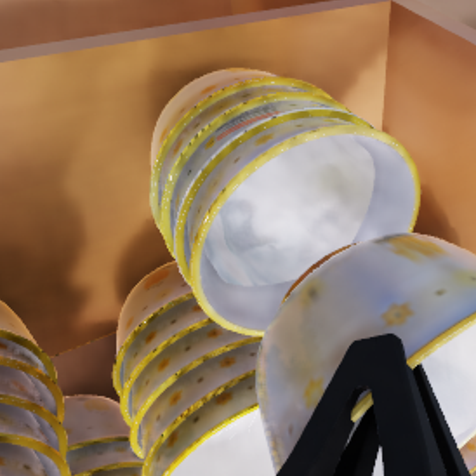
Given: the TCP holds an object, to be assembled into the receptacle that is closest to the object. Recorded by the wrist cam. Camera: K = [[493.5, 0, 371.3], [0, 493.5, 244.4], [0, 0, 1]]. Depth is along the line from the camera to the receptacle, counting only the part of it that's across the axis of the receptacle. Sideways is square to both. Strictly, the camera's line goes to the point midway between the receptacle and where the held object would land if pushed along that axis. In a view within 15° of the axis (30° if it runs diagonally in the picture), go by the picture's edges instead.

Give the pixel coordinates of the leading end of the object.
[338, 296]
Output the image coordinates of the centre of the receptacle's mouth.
[319, 243]
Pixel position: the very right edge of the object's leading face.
[394, 251]
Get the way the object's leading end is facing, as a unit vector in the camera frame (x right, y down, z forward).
[-0.57, -0.61, 0.55]
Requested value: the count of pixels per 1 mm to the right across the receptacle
2.1
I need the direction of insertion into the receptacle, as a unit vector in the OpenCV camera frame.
[-0.54, -0.59, 0.60]
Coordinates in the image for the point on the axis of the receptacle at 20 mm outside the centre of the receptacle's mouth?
[340, 270]
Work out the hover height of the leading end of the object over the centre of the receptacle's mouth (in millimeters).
34
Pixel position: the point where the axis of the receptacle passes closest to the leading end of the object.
[357, 290]
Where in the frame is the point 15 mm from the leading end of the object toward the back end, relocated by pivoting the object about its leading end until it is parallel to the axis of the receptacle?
[357, 320]
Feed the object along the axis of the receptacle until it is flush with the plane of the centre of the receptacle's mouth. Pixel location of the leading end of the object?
[301, 248]
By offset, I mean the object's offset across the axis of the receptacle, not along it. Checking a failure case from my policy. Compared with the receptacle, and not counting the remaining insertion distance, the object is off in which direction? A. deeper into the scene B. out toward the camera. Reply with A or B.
B
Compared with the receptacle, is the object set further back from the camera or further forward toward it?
Further forward
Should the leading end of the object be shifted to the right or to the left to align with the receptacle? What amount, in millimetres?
8 mm right
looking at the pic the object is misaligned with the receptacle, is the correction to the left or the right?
to the right
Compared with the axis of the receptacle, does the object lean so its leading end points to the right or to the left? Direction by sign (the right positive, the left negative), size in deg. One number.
-1
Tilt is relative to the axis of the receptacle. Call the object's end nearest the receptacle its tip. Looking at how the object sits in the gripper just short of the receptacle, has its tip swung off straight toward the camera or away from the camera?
Its tip has swung 3° toward the camera.
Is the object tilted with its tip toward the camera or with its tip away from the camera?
It's tilted 3° with its tip toward the camera.
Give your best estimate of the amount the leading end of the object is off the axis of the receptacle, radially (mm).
9
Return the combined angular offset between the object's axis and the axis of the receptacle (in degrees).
3
